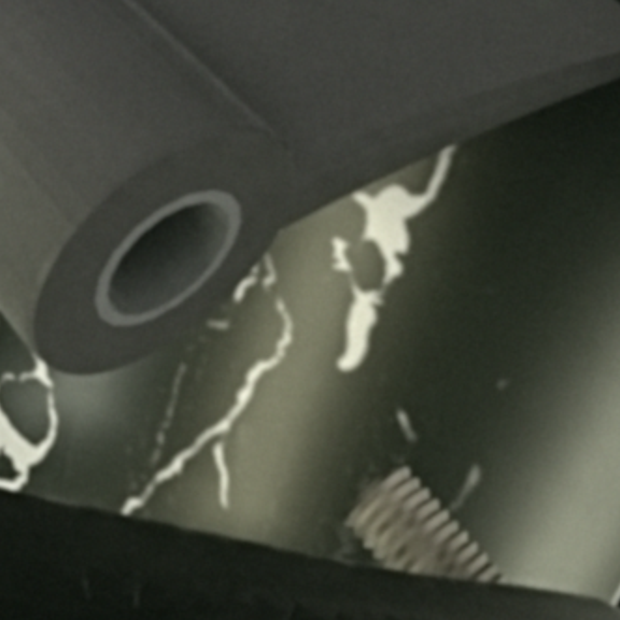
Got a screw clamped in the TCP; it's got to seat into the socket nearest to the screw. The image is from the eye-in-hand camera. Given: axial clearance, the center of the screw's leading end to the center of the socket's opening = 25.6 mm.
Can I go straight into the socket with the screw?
Yes. It's lined up and straight, so push it straight in.
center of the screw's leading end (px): [371, 491]
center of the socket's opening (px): [169, 260]
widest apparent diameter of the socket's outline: 149 px
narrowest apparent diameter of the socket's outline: 72 px
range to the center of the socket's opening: 7.7 cm
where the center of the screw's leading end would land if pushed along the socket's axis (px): [161, 254]
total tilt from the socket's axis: 1°
